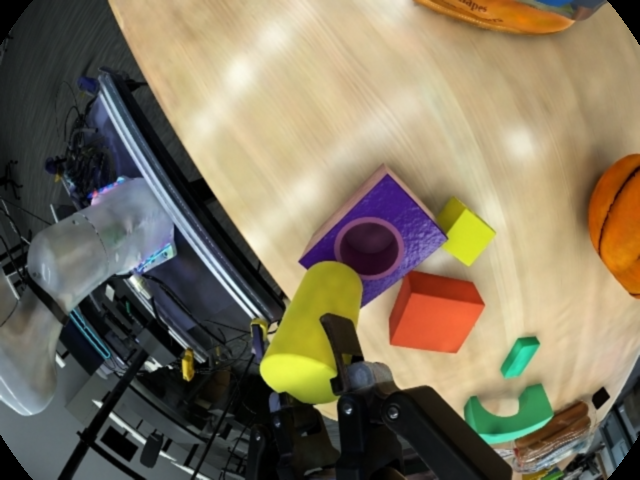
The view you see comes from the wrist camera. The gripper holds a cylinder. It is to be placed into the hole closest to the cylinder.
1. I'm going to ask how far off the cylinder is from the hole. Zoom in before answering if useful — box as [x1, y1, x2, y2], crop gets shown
[160, 100, 430, 370]
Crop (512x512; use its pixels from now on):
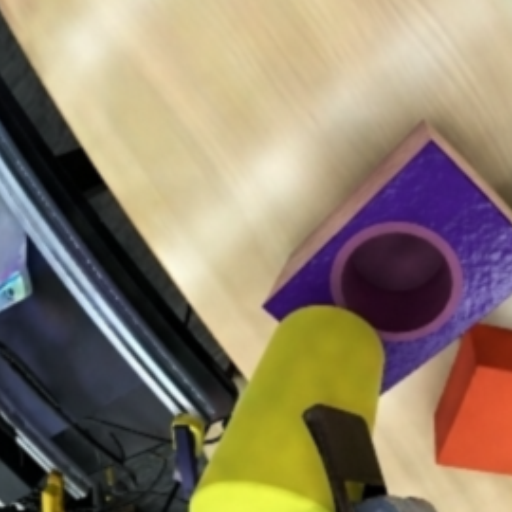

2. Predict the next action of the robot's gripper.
Shift the cylinder 20.5 mm right and 19.5 mm closer to the camera. Then guide it straight in.
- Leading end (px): (327, 353)
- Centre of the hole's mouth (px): (396, 285)
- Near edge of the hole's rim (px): (405, 232)
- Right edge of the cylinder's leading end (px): (384, 363)
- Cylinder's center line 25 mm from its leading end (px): (312, 399)
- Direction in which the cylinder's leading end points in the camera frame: [0.22, -0.43, 0.88]
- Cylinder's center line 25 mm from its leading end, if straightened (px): (315, 398)
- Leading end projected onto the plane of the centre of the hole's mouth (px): (335, 322)
